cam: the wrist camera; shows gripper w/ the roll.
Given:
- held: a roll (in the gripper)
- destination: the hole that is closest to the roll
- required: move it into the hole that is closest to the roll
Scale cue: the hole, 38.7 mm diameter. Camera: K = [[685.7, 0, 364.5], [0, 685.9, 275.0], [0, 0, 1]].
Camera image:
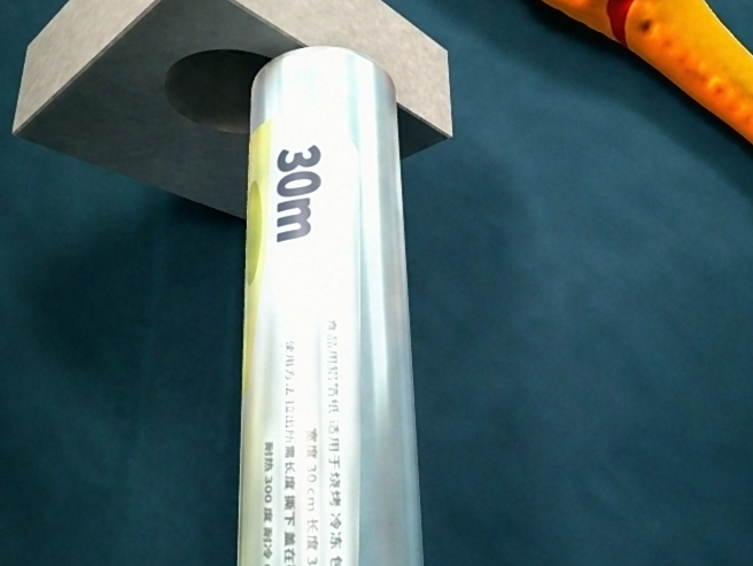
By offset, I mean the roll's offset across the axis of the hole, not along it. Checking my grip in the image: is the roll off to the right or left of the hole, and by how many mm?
Right, 23 mm

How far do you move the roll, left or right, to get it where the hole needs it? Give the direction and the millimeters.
23 mm left

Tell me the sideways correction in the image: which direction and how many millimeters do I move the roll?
Left, 23 mm

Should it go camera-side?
No.

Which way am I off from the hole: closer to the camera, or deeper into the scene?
Closer to the camera.

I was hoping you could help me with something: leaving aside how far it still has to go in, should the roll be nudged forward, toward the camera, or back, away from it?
back
